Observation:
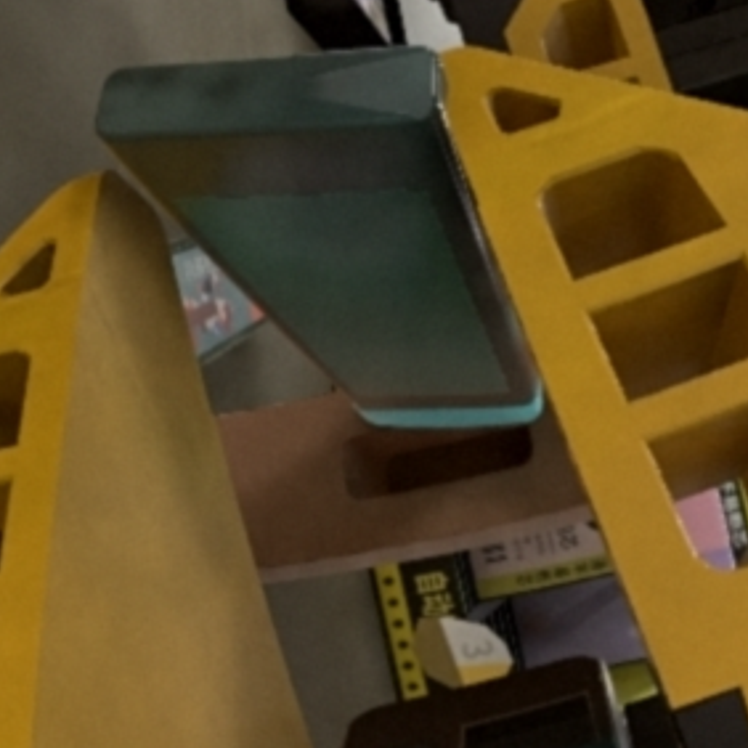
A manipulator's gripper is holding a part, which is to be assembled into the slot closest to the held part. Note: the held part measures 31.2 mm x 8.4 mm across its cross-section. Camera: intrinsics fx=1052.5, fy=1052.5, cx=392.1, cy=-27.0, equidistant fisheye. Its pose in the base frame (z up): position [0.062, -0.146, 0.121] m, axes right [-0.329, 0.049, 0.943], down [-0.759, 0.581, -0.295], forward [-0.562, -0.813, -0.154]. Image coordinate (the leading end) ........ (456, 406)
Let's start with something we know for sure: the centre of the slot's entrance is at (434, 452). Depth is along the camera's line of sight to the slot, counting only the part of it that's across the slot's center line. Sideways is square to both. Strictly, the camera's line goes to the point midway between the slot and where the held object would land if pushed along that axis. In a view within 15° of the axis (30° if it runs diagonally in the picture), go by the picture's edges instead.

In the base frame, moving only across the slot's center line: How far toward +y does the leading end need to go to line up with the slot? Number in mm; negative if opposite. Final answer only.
7
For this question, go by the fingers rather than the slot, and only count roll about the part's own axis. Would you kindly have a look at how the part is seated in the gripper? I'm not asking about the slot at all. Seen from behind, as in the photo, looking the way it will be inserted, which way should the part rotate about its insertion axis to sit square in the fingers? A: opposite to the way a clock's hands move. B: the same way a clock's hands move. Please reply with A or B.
A
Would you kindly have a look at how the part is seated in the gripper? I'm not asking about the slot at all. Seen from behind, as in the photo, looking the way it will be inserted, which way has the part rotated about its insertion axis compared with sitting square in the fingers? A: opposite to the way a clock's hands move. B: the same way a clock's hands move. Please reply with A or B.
B
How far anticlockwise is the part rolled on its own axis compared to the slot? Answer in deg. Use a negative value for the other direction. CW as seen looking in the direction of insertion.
-11
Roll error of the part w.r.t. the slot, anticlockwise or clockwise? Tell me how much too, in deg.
Clockwise, 11°
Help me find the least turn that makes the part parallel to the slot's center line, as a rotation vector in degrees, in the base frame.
[-2, 6, 3]
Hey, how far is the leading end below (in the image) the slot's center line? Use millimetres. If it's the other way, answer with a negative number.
-9
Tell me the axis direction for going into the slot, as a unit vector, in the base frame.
[-0.94, -0.33, 0.00]
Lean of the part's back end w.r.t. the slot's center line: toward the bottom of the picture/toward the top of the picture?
Up
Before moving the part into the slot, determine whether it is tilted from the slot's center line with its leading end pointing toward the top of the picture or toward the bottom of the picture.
Down
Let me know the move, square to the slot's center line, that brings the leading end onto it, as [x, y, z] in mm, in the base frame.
[-2.4, 6.7, -5.9]
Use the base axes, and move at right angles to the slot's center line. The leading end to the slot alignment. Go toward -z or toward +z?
-z
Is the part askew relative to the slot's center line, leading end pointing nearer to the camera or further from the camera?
Further
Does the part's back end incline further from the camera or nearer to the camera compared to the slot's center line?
Nearer
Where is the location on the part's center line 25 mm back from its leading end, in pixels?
(433, 370)
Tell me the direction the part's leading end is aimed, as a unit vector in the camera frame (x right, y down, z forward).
[0.20, 0.59, 0.78]
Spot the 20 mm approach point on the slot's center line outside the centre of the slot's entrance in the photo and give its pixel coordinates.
(402, 437)
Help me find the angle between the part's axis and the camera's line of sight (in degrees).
16°
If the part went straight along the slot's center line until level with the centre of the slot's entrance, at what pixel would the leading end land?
(459, 407)
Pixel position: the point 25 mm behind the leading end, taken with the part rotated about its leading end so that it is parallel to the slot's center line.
(418, 381)
